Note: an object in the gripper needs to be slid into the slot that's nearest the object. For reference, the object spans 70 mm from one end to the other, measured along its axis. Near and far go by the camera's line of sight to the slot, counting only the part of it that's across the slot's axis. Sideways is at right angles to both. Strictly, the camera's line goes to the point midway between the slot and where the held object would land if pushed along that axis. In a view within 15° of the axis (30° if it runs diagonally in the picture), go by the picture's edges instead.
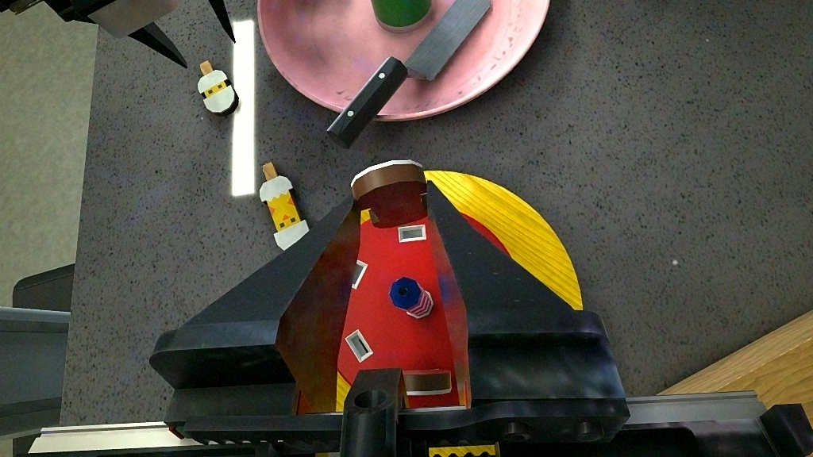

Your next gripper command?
Turn the object 9.2° clockwise, as seen from its back end. Then guide it straight in.

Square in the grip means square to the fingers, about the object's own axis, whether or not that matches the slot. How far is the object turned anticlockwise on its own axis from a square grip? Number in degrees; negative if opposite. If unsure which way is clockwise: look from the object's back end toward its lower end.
+11.1
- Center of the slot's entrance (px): (412, 233)
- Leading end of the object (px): (407, 224)
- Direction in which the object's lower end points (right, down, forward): [0.11, 0.22, 0.97]
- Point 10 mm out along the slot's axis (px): (409, 228)
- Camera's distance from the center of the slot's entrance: 23.0 cm
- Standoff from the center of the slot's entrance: 17.6 mm
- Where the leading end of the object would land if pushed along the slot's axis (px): (411, 232)
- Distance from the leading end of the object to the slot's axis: 0.4 mm
